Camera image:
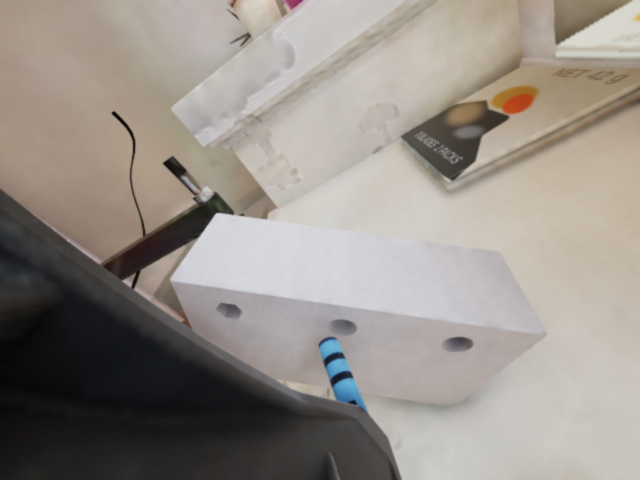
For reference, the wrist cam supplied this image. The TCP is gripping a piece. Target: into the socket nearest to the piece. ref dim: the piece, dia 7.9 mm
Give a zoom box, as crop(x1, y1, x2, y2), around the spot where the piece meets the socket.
crop(250, 270, 400, 420)
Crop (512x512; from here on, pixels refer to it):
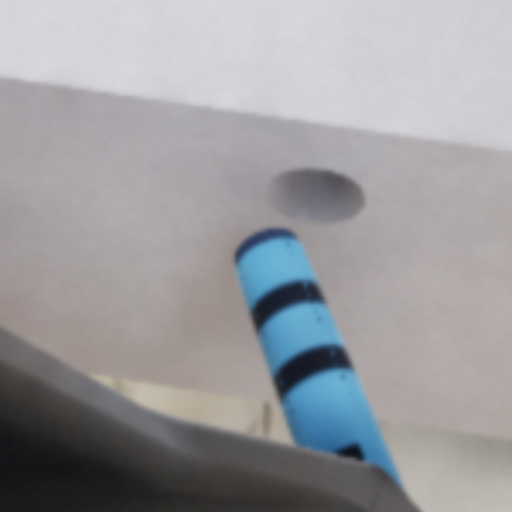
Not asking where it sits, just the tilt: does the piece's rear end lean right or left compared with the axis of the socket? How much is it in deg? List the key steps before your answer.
Leading end at [264, 247]
20 mm back along its center line: [334, 430]
If it were straight, that would be at [245, 448]
The difference has a component of 87.8 px right
At about 10.77 px/mm, that's 87.8 / 10.77 = 8.2 mm
Its rear end leans asin(8.2 / 20) = 24° that way, so its leading end points left
Answer: 24° right
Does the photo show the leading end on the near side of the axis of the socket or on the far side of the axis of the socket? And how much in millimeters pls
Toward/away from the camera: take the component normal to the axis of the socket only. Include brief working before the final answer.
Leading end at [264, 247], socket at [314, 197]
Gap along the axis ≈ 6.2 mm
Pushed straight in, it lands at [269, 196]
Its miss has a component of 4.0 px to the far side
Scale that way ≈ 4.67 px/mm
Offset = 4.0 / 4.67 = 0.9 mm
Answer: 0.9 mm to the far side
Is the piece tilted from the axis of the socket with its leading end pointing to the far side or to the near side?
Far side
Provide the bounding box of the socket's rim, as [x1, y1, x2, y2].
[264, 168, 365, 223]
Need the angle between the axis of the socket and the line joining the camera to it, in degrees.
59
